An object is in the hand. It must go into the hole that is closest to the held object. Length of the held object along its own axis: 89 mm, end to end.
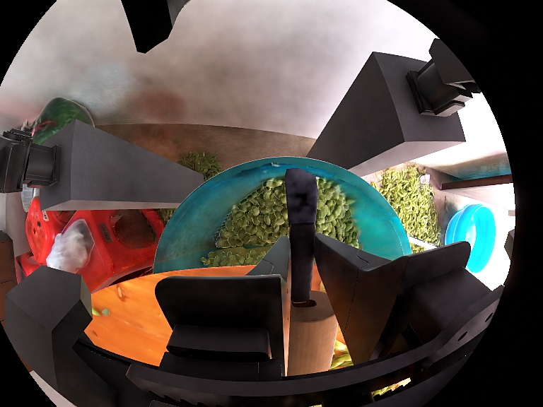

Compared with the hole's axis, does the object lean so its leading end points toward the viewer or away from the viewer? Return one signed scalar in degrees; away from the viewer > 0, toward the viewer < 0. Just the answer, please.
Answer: 24
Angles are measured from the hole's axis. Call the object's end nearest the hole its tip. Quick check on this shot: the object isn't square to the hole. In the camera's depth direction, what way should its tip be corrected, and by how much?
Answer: Toward the camera, 24°
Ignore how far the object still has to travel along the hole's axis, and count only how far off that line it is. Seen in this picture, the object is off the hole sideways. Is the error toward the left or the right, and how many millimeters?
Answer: Toward the left, 3.2 mm
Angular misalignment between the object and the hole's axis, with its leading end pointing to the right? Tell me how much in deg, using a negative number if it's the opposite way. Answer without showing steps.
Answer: -1
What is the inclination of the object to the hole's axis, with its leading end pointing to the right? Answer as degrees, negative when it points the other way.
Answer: -1
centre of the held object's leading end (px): (299, 300)
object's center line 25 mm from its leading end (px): (301, 274)
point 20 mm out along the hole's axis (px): (305, 276)
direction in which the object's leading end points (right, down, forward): [0.05, 0.91, 0.40]
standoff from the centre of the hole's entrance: 2.5 mm
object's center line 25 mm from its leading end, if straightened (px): (300, 266)
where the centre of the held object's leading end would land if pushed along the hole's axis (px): (299, 303)
